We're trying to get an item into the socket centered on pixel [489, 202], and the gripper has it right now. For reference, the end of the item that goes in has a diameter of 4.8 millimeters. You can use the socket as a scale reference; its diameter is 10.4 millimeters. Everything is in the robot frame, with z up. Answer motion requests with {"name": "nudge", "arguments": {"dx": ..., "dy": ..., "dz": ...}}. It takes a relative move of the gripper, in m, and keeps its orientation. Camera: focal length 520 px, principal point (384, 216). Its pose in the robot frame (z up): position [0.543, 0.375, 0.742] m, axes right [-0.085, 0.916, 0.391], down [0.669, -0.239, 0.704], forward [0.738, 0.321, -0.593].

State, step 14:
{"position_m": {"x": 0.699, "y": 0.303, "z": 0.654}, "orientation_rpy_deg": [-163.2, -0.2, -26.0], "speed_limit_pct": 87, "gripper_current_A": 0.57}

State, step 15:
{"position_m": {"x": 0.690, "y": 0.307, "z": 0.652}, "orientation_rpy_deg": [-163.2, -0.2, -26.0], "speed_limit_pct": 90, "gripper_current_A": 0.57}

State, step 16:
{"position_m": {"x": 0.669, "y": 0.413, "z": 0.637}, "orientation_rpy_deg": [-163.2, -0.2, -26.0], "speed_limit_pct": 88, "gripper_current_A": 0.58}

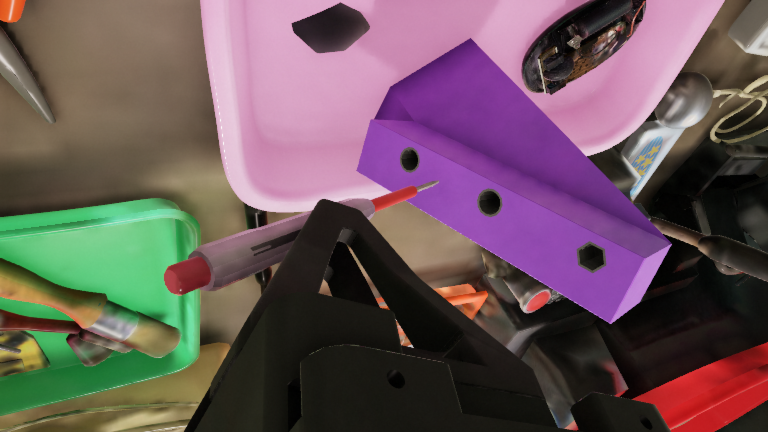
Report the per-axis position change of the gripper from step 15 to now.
{"x": -0.021, "y": 0.106, "z": -0.015}
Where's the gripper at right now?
{"x": 0.669, "y": 0.413, "z": 0.637}
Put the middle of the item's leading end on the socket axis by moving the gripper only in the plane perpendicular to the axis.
{"name": "nudge", "arguments": {"dx": -0.002, "dy": 0.007, "dz": 0.019}}
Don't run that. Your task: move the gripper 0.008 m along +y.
{"name": "nudge", "arguments": {"dx": 0.000, "dy": 0.008, "dz": 0.000}}
